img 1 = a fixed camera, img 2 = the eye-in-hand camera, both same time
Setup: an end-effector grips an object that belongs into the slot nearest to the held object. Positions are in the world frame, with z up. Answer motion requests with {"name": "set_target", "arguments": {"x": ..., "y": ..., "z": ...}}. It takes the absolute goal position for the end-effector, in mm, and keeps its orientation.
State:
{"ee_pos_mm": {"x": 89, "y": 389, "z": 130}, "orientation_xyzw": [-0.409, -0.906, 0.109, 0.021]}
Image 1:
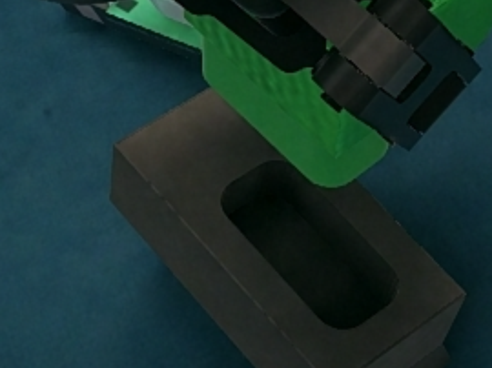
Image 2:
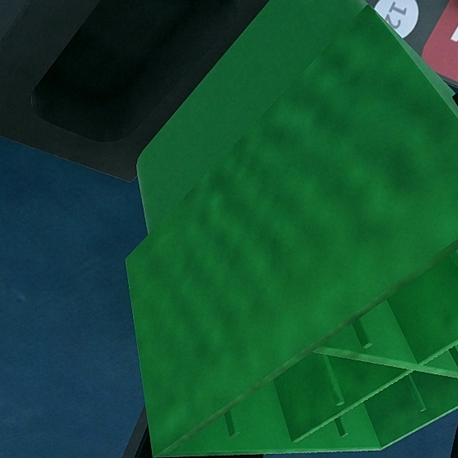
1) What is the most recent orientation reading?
[-0.409, -0.906, 0.109, 0.021]
